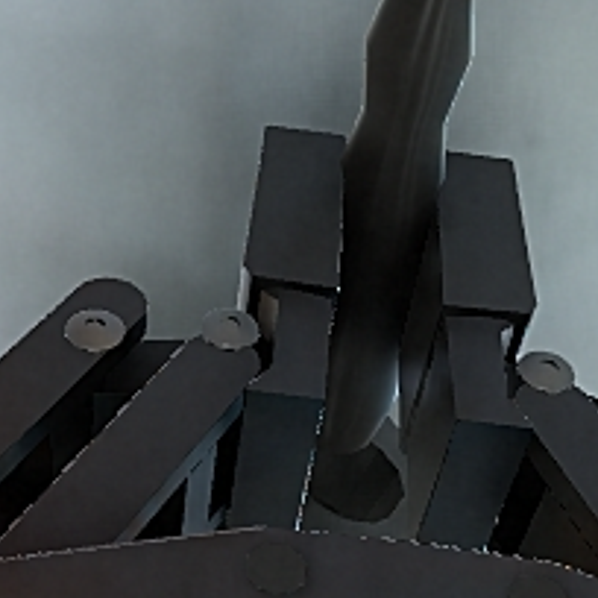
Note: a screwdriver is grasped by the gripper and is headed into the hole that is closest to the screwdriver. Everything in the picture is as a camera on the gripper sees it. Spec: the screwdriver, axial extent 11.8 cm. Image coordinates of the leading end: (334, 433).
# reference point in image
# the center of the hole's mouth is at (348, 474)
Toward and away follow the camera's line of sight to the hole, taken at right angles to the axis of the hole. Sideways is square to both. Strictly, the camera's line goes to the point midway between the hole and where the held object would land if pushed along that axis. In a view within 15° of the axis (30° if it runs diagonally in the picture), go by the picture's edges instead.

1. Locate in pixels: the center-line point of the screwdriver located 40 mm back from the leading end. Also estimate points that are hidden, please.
(409, 90)
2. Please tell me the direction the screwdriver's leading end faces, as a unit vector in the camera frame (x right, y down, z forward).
[-0.11, 0.70, 0.71]
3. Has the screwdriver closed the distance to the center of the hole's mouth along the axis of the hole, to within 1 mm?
yes
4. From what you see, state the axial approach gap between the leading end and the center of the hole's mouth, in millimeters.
0.7 mm
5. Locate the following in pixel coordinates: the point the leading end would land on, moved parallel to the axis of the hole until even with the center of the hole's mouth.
(331, 438)
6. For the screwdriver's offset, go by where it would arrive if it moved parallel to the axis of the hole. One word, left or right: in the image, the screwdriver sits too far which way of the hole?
left
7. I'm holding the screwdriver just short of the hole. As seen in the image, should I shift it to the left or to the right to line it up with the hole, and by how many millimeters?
To the right, 3.5 mm
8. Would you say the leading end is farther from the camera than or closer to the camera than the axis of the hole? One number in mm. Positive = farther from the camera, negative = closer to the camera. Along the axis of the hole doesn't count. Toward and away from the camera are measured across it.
3.4
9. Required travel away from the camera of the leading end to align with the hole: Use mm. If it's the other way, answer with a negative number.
-3.4
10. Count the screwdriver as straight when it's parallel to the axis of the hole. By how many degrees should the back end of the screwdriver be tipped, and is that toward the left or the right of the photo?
14°, toward the right.
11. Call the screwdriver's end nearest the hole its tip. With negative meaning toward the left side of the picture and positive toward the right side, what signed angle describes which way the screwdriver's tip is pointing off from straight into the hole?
+14°
